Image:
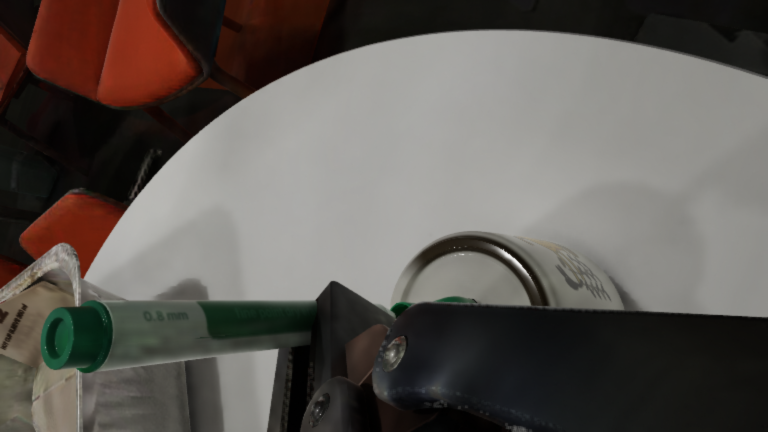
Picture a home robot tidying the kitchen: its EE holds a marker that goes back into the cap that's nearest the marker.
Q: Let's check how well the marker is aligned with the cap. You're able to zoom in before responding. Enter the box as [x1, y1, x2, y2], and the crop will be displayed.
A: [350, 270, 450, 370]
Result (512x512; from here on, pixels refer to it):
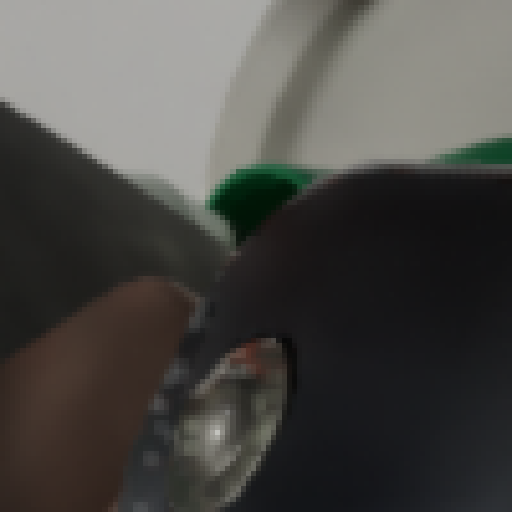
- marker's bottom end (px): (252, 238)
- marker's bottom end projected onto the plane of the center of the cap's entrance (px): (269, 238)
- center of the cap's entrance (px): (261, 250)

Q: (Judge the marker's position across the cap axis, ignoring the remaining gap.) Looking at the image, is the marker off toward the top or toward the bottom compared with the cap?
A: It's off toward the top of the image.

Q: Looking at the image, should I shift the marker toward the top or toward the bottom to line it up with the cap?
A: Shift it toward the bottom of the image.

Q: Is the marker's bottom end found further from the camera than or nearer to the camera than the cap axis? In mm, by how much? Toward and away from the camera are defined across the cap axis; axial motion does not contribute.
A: nearer, 1 mm

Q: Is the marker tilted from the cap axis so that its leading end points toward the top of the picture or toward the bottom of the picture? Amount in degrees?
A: Unclear from this view: probably between 13° up and 16° down. A closer look or another angle would help.

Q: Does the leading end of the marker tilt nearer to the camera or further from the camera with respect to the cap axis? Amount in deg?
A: Can't tell exactly from this view: somewhere between 14° nearer and 16° further. A closer look or another angle would help.
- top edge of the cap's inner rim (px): (264, 173)
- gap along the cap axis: 2 mm
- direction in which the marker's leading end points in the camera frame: [0.50, 0.14, 0.85]
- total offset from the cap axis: 1 mm
